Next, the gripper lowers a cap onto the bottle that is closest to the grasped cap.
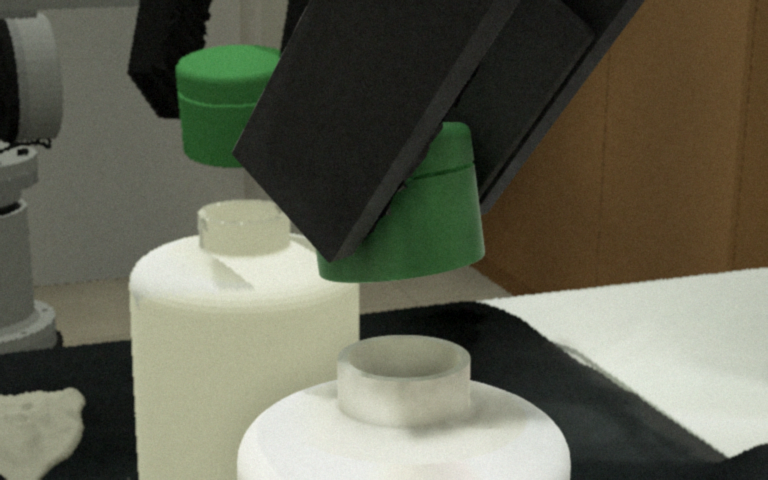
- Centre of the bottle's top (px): (403, 356)
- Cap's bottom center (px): (402, 264)
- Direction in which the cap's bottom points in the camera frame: [0.13, 0.98, 0.15]
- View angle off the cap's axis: 80.1°
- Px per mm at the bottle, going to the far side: 1.8
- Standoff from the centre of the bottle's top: 19 mm
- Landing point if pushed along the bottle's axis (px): (401, 356)
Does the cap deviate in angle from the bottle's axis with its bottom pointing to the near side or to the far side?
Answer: Near side
